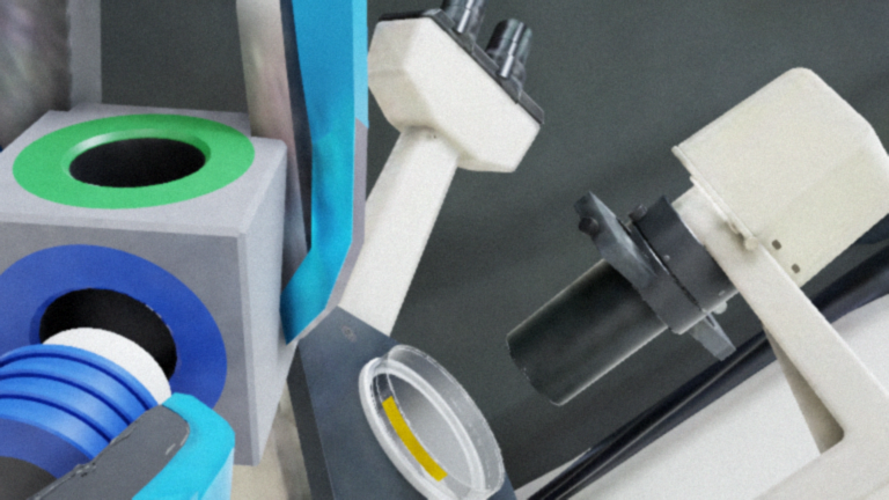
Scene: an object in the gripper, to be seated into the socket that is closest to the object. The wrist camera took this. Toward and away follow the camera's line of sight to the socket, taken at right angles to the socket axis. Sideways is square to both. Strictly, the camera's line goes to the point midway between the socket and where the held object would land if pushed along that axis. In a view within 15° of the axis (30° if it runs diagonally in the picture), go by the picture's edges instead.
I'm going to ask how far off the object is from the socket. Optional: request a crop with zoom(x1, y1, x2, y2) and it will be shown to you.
zoom(0, 100, 400, 500)
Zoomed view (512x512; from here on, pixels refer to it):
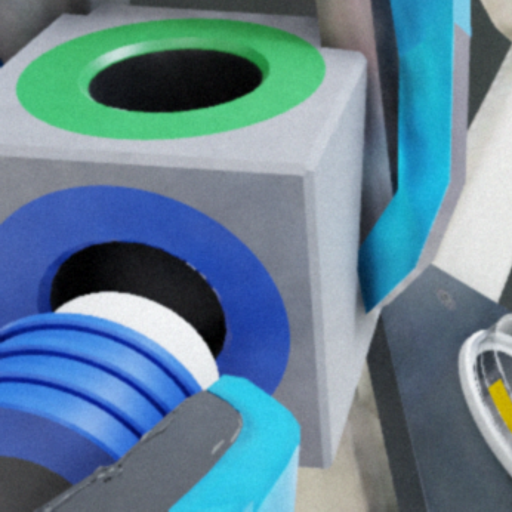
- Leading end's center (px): (131,368)
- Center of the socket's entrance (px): (134,320)
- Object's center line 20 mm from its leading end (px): (79,440)
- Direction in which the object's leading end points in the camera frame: [0.08, -0.44, 0.90]
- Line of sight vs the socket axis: 41.8°
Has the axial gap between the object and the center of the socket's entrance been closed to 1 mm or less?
No
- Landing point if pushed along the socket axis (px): (161,317)
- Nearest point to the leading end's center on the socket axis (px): (103,372)
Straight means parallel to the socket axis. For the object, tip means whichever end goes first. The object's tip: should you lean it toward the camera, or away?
toward
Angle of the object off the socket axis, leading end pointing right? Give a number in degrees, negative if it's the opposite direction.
3.8
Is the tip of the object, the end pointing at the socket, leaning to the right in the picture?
Yes
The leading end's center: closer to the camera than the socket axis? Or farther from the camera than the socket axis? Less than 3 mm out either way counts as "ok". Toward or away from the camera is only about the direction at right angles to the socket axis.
Closer
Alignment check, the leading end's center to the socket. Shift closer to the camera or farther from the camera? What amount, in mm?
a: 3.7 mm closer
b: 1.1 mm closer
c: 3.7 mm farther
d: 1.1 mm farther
c
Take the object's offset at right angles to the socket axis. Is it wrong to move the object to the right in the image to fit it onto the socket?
Yes
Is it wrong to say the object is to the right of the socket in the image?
No
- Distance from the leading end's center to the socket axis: 5.2 mm
